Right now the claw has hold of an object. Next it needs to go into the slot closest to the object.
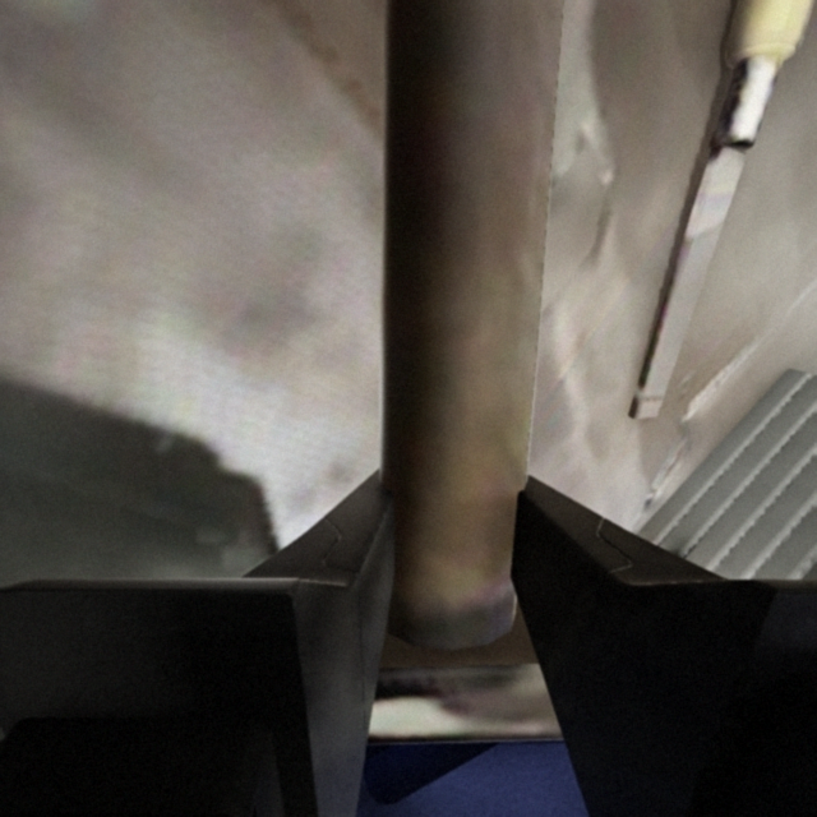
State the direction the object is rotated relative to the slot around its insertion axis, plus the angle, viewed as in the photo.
clockwise, 23°
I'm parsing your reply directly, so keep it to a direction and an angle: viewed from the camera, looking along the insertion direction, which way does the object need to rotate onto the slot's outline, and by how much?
counterclockwise 23°
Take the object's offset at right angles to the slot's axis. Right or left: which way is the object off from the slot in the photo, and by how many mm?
Left, 0.6 mm
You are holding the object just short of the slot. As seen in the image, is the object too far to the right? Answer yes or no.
No
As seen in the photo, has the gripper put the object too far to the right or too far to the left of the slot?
It has put it too far to the left.
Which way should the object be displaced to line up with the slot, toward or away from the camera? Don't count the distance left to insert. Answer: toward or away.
away
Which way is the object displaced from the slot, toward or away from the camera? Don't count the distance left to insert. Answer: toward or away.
toward
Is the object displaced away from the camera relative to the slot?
No
